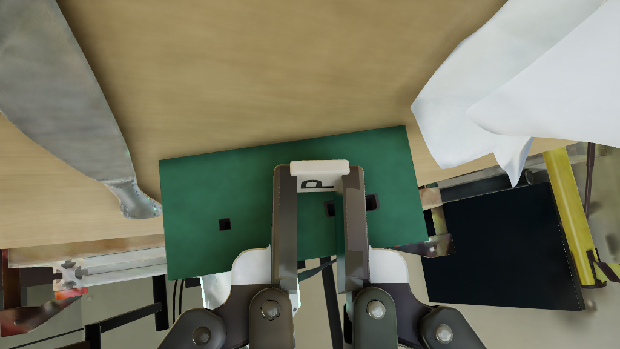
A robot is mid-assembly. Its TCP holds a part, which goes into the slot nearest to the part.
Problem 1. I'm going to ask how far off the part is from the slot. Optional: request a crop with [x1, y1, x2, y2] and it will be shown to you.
[220, 90, 440, 310]
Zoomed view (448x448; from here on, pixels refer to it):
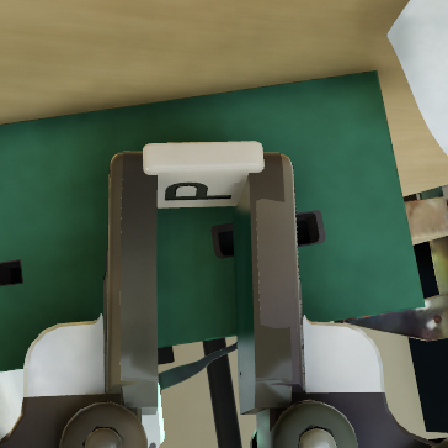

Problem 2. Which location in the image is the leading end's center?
(195, 195)

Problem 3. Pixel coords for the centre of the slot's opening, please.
(268, 234)

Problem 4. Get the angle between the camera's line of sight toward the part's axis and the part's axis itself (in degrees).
19.9

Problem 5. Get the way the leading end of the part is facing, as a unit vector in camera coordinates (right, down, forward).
[-0.06, 0.36, 0.93]

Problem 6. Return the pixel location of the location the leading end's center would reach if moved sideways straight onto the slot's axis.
(281, 220)

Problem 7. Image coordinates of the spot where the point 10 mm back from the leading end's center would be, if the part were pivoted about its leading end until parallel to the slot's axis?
(196, 185)

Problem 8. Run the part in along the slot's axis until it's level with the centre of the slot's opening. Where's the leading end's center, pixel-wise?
(193, 213)

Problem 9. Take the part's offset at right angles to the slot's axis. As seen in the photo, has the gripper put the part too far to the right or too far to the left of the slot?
It has put it too far to the left.

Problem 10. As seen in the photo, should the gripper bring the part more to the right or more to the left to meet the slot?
It should bring it more to the right.

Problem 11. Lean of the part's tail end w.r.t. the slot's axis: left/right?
Right

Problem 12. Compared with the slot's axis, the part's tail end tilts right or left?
Right

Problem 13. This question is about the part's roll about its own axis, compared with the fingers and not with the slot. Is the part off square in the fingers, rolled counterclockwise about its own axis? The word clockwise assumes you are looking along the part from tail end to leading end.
Yes

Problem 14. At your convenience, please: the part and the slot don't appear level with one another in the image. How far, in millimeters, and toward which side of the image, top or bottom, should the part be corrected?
Toward the bottom, 4 mm

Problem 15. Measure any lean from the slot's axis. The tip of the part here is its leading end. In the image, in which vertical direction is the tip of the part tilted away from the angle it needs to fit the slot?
Down

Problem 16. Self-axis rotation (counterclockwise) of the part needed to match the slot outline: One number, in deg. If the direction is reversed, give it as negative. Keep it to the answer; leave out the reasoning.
6.1

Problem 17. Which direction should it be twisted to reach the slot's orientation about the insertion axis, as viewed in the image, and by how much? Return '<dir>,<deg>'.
counterclockwise,6.1

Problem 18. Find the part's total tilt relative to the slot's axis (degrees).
10.6
